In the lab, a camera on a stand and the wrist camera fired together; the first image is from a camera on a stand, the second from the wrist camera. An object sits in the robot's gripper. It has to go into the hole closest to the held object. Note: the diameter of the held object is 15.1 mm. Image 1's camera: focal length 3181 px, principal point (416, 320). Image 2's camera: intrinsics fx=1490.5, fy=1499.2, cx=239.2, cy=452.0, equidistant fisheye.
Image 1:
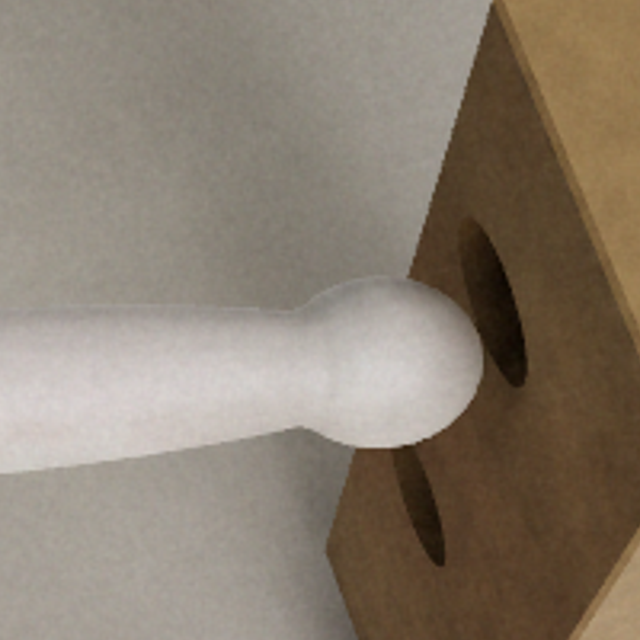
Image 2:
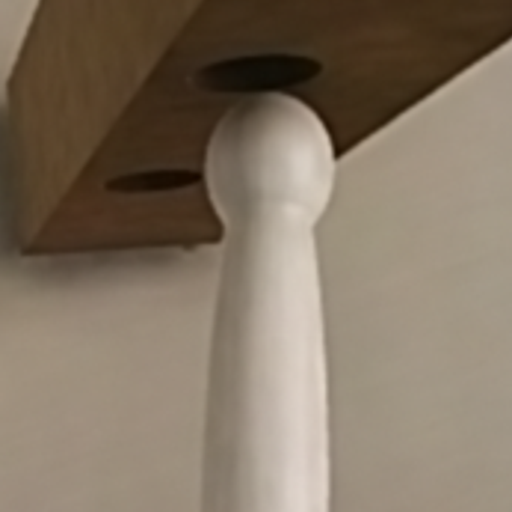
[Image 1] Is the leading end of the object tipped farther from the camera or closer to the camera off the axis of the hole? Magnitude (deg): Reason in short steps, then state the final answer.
If it were straight, the object would be seen about 77° from end-on
It's seen about 69° from end-on
Its tail end leans 77 - 69 = 8° closer to the camera, so its leading end points farther from the camera
Answer: farther, 8°

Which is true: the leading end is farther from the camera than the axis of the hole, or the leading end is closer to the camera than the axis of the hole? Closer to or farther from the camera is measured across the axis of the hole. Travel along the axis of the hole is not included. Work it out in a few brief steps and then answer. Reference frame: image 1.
Image 1: leading end at (478, 355), hole at (492, 301)
Image 2: leading end at (270, 98), hole at (255, 74)
Let g be the gap along the axis, d the offset away from image 1's camera, and s the offset downward in image 1
s ≈ 4.1 mm
In image 1 it looks 2.6 mm out along the axis: 0.97 g + 0.24 d = 2.6
In image 2 it looks 1.6 mm across the axis (right is positive): -0.55 d + 0.84 s = 1.6
Solving: g = 1.9 mm, d = 3.4 mm
Answer: farther

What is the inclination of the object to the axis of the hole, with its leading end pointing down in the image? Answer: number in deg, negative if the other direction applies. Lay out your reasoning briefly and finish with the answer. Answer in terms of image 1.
Leading end at (478, 355)
30 mm back along its center line: (153, 378)
If it were straight, that would be at (159, 458)
The difference has a component of 77.4 px up in the image
At about 11.56 px/mm, that's 77.4 / 11.56 = 6.7 mm
Its tail end leans asin(6.7 / 30) = 13° that way, so its leading end points down in the image
Answer: 13
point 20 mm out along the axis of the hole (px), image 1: (279, 369)
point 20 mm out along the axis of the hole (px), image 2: (272, 240)
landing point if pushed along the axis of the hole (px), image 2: (269, 83)
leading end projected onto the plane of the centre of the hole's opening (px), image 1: (497, 349)

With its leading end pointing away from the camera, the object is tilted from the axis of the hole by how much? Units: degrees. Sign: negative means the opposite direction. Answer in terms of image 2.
14
